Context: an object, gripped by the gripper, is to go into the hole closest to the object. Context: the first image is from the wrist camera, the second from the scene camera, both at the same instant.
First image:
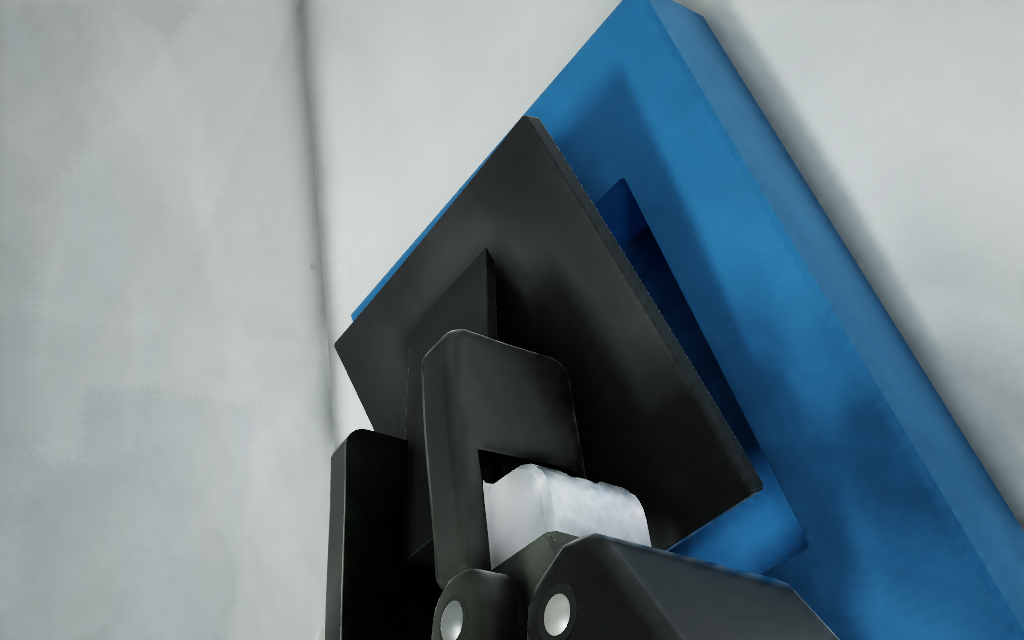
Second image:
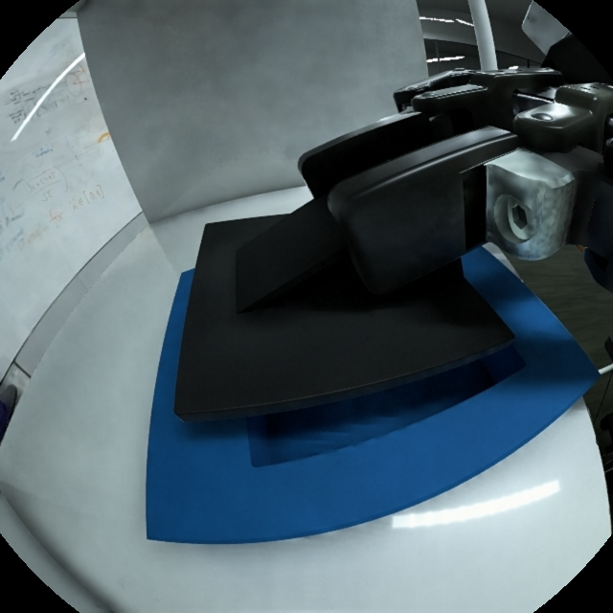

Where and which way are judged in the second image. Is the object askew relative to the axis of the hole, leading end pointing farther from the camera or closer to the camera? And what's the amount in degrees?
1° closer
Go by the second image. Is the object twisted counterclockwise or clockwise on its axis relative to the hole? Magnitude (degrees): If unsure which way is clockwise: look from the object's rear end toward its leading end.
0°
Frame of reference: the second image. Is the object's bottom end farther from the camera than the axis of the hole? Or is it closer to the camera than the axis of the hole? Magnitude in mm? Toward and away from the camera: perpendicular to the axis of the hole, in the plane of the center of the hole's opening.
1.9 mm farther
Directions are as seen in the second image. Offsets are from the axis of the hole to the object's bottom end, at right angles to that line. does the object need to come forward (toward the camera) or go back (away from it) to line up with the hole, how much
forward, 1.9 mm
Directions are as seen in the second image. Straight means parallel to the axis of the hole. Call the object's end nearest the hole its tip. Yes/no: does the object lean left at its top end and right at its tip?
no
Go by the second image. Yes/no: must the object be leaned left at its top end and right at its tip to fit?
yes
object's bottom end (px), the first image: (519,400)
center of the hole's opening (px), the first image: (571,445)
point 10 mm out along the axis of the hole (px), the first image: (529,445)
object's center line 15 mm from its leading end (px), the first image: (453,411)
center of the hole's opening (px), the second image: (361,313)
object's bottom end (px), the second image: (329,277)
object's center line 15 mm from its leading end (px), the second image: (333,223)
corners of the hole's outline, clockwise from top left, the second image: (239,277), (410,233), (527,365), (251,468)
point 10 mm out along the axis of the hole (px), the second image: (359,286)
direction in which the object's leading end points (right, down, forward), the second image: [0.00, 0.72, 0.69]
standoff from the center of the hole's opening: 12.5 mm
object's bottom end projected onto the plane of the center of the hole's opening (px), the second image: (335,311)
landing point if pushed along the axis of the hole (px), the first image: (570,403)
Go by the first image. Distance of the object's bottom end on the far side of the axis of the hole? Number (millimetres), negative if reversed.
0.4
